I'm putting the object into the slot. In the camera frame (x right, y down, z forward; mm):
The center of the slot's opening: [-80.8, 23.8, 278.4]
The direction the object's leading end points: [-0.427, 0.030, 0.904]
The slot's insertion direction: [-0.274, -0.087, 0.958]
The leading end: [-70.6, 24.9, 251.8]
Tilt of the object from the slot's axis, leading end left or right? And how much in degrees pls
left, 10°

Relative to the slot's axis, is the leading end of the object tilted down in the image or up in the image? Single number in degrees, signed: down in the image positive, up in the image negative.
+6

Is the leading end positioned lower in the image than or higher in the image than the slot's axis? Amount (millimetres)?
higher, 1 mm

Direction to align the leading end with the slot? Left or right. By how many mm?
left, 3 mm
